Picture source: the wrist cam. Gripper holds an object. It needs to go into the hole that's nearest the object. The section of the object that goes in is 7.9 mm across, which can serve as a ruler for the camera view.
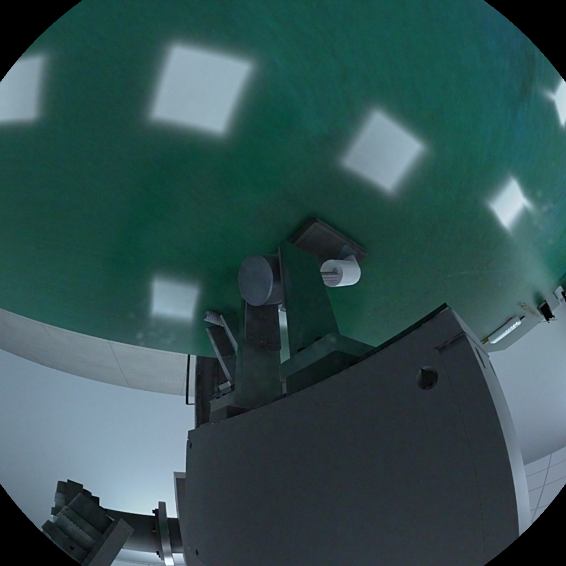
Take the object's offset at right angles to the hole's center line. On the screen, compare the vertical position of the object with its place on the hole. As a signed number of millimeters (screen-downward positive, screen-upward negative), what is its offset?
+2.8 mm
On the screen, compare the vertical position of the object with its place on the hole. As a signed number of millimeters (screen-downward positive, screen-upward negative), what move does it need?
-2.8 mm
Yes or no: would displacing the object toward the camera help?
No
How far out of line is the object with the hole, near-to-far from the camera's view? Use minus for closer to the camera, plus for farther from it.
-3.2 mm
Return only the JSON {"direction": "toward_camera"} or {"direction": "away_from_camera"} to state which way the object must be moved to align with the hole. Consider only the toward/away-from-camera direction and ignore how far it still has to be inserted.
{"direction": "away_from_camera"}
